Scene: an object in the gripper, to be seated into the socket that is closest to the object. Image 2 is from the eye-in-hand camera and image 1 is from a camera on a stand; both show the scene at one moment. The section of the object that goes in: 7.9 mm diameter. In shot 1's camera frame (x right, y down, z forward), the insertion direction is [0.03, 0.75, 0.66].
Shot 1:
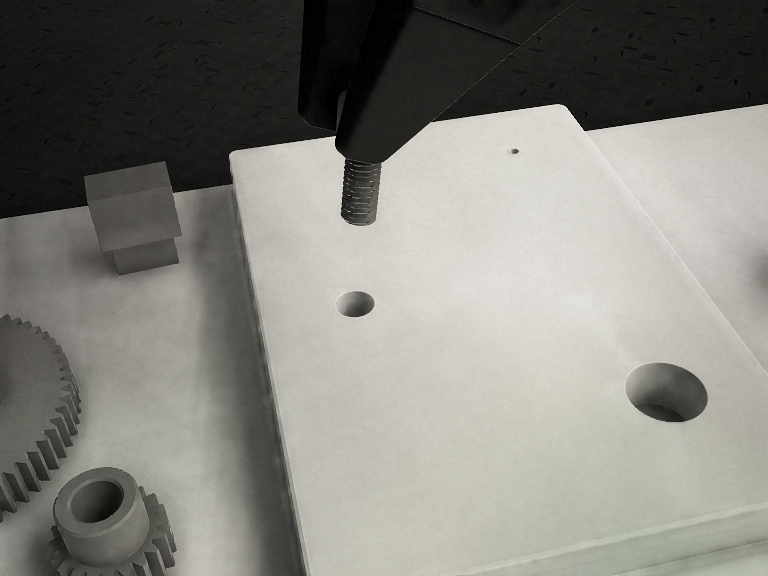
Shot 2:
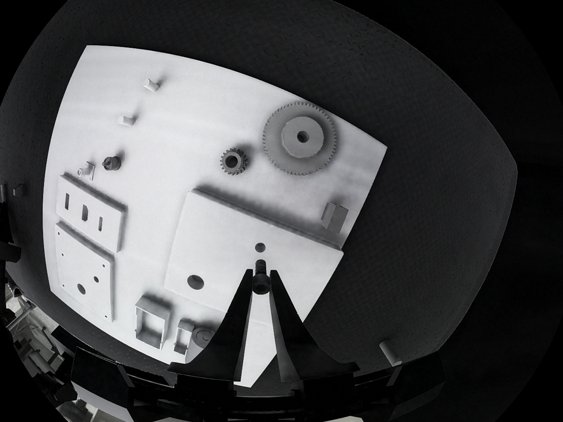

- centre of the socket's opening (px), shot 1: [354, 303]
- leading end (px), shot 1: [358, 216]
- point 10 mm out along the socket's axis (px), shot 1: [352, 271]
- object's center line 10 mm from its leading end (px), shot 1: [361, 177]
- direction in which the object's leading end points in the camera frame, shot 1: [-0.09, 0.80, 0.59]
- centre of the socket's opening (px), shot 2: [260, 247]
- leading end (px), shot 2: [260, 263]
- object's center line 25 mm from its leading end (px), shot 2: [261, 285]
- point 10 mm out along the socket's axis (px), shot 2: [260, 252]
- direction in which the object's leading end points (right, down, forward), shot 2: [-0.10, -0.36, 0.93]
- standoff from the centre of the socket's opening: 24.6 mm
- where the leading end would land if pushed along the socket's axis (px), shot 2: [260, 250]
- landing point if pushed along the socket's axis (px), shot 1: [362, 299]
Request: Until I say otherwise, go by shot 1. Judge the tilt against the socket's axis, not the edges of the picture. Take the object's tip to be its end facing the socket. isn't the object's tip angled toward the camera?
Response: yes
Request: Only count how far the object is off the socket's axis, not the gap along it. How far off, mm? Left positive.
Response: -2.0 mm
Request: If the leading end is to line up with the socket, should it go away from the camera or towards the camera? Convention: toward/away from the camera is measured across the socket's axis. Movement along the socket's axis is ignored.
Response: towards
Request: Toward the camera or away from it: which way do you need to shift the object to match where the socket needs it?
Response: Toward
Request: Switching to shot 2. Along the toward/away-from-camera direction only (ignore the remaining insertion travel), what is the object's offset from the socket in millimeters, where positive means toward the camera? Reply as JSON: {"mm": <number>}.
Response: {"mm": -2.3}
